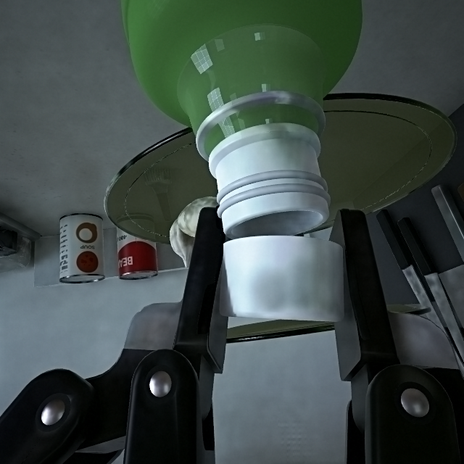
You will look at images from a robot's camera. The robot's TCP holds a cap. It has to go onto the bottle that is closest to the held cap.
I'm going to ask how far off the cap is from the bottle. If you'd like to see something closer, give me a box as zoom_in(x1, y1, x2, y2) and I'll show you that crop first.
zoom_in(210, 200, 380, 370)
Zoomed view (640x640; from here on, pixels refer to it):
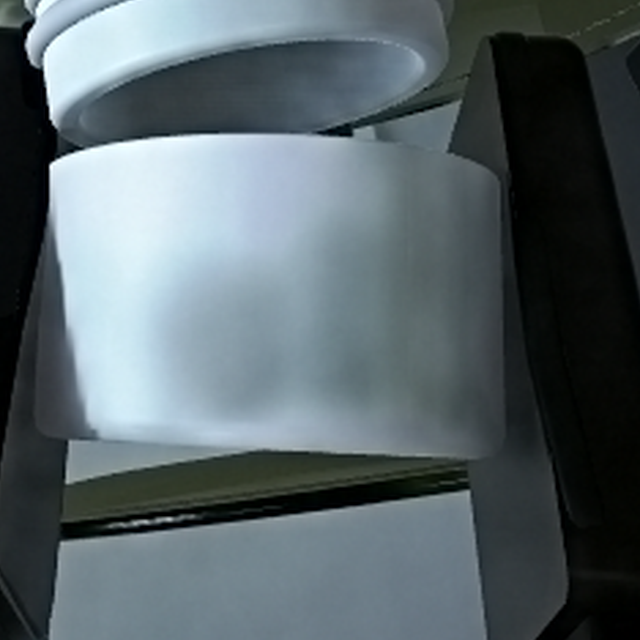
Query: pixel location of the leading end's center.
(264, 185)
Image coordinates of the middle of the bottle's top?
(249, 103)
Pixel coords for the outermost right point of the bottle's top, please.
(452, 65)
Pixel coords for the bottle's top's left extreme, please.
(54, 140)
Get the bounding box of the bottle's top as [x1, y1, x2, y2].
[54, 30, 451, 159]
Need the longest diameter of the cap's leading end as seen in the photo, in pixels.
458 px
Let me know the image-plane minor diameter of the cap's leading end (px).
92 px
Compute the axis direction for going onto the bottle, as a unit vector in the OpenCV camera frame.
[-0.14, -0.95, 0.27]
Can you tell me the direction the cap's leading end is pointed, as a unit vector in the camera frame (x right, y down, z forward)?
[0.05, -0.97, 0.25]
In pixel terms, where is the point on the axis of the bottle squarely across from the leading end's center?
(262, 172)
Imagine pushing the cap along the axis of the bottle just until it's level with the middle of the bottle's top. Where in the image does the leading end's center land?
(251, 120)
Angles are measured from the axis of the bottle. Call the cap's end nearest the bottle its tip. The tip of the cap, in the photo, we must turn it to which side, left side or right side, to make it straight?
left
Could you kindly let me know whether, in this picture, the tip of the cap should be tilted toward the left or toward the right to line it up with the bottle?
The tip should be tilted toward the left.
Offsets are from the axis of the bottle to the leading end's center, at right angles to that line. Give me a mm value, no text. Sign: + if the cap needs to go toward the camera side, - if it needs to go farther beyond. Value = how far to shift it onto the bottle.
4.3
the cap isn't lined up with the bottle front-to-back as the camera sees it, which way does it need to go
forward, toward the camera
